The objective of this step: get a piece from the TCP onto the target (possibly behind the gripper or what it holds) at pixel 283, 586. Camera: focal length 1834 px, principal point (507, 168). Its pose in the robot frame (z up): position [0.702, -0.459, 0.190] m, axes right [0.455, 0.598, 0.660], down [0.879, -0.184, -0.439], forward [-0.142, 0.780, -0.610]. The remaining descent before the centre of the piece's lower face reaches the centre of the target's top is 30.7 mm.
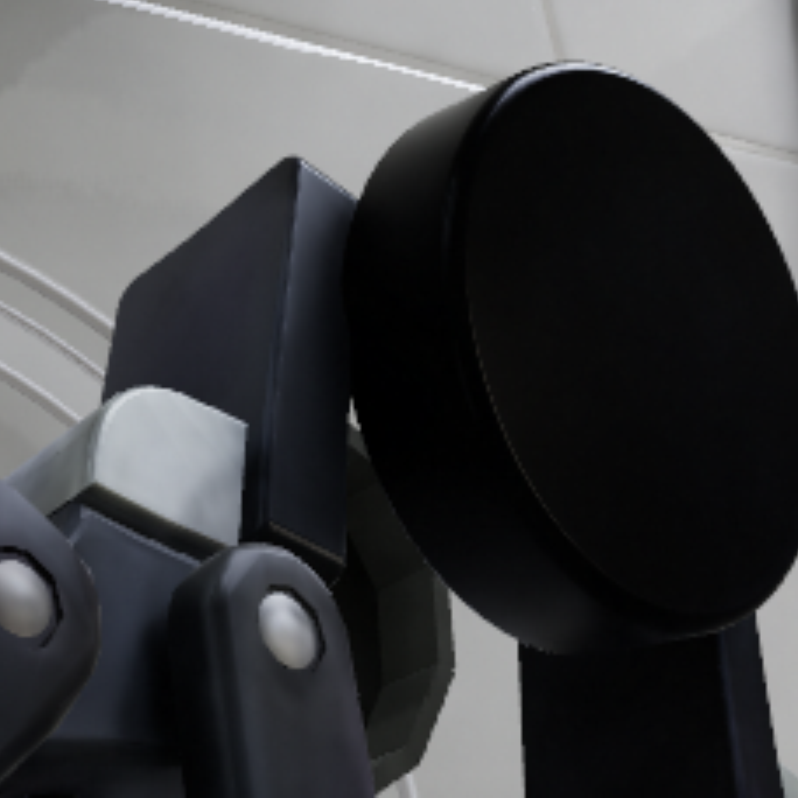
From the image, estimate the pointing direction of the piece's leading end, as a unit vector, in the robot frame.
[-0.14, -0.02, -0.99]
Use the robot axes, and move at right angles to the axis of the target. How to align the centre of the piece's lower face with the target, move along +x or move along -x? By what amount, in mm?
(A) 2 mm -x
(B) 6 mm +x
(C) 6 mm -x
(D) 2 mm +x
B
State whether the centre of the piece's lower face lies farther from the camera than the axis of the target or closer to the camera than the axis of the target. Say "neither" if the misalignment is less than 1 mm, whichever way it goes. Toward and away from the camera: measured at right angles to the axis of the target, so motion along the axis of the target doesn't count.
farther
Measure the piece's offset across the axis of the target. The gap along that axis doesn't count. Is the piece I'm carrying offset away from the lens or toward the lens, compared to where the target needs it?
It's offset away from the lens.
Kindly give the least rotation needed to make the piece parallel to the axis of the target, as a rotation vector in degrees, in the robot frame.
[1, -8, 0]
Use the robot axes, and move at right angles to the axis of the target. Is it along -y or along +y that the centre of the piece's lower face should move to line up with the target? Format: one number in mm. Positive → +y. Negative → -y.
-8
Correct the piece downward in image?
Yes
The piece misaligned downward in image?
No
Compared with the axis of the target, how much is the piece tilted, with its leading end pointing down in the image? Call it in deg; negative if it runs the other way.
-8
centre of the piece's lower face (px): (545, 370)
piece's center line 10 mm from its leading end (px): (640, 339)
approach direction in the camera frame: [-0.66, 0.44, 0.61]
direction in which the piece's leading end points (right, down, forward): [-0.73, 0.31, 0.61]
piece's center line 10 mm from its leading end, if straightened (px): (631, 322)
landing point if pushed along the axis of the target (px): (318, 495)
